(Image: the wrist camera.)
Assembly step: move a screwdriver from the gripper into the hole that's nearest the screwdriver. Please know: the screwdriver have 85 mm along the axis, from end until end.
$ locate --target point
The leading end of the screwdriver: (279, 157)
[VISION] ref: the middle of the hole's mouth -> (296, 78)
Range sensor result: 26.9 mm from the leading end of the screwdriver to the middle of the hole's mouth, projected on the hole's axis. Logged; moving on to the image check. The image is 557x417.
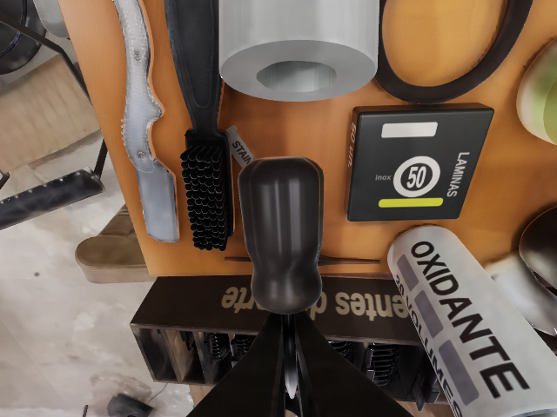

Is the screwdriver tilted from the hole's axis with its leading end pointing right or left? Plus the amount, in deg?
3 degrees left
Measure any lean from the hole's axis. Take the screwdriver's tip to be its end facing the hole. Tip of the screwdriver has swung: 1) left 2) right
1
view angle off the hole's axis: 69 degrees
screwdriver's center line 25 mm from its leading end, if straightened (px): (278, 241)
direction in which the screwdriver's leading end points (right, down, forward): [-0.05, -0.97, -0.22]
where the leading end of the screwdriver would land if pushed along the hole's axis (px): (280, 63)
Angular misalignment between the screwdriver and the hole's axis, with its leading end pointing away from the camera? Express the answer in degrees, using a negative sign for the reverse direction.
-10
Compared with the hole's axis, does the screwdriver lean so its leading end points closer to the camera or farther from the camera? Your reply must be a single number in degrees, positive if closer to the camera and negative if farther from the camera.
10
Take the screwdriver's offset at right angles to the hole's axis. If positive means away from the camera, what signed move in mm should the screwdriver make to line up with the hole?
+11.2 mm
